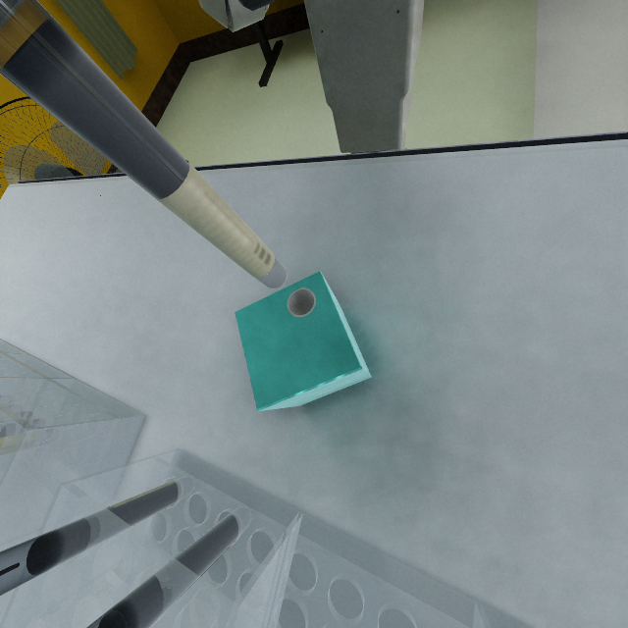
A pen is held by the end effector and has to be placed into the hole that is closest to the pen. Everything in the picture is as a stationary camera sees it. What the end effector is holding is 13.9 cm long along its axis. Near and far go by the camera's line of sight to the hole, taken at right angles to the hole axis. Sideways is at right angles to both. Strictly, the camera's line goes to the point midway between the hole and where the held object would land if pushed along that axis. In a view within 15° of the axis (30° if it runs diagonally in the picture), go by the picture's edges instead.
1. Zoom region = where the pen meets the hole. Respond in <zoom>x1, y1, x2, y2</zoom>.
<zoom>190, 160, 360, 330</zoom>
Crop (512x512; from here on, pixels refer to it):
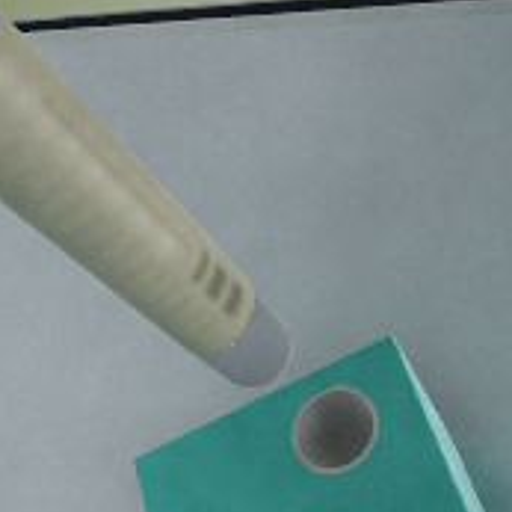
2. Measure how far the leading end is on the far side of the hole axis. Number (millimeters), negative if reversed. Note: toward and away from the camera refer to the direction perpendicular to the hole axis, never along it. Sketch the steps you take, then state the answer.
Leading end at [264, 359], hole at [333, 429]
Gap along the axis ≈ 11.9 mm
Pushed straight in, it lands at [301, 398]
Its miss has a component of 44.2 px farther from the camera
Scale that way ≈ 6.54 px/mm
Offset = 44.2 / 6.54 = 6.8 mm
=> +6.8
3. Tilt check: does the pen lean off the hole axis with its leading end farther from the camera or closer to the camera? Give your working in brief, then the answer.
Leading end at [264, 359]
30 mm back along its center line: [84, 192]
If it were straight, that would be at [106, 197]
The difference has a component of 20.4 px farther from the camera
At about 8.32 px/mm, that's 20.4 / 8.32 = 2.5 mm
Its top leans asin(2.5 / 30) = 5° that way, so its leading end points closer to the camera
=> closer
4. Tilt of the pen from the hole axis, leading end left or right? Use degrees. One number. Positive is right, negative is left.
+2
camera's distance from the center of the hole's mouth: 9.4 cm
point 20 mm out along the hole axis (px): [269, 362]
